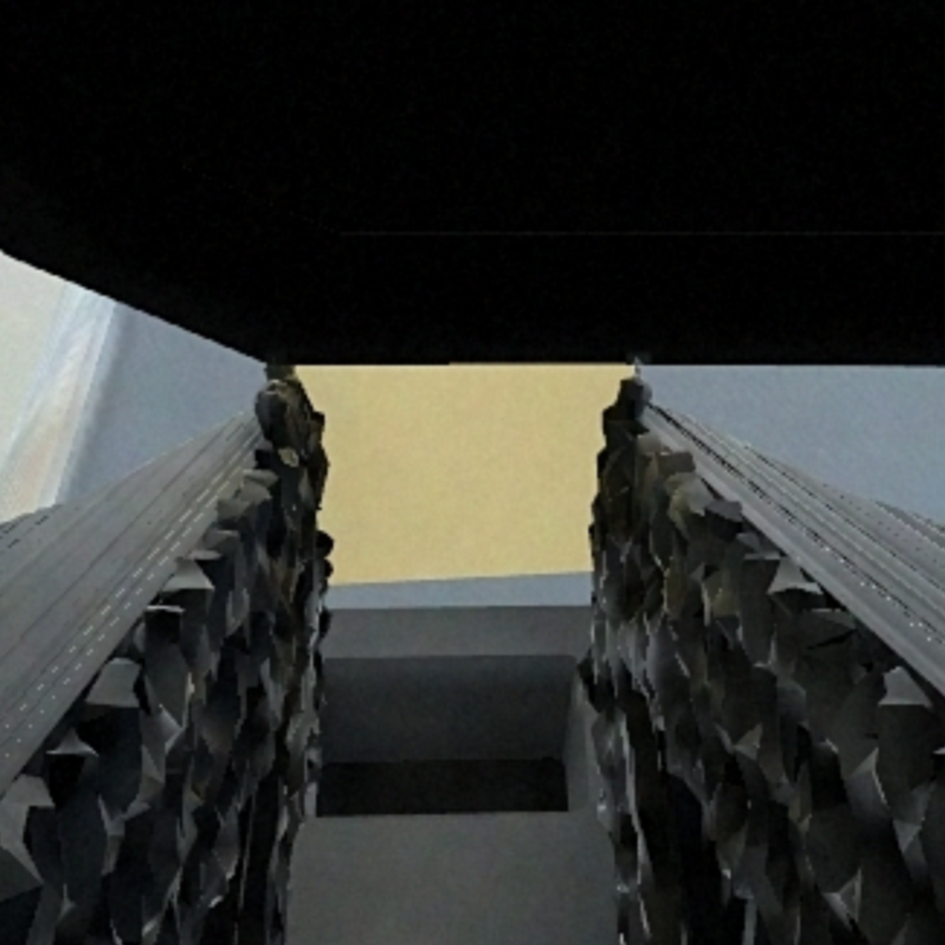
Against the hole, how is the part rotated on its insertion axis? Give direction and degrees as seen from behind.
Anticlockwise 2°

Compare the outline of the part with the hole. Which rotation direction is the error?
Counterclockwise

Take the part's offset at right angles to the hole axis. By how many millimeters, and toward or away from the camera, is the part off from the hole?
2 mm toward the camera.

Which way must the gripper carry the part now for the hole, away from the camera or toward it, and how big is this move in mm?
Away from the camera, 2 mm.

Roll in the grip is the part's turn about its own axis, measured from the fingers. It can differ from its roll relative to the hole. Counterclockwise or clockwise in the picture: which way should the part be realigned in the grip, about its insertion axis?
clockwise

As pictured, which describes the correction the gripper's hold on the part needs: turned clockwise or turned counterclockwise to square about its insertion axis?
It needs to be turned clockwise.

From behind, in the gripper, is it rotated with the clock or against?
against

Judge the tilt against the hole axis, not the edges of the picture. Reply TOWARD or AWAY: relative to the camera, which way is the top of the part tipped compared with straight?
AWAY
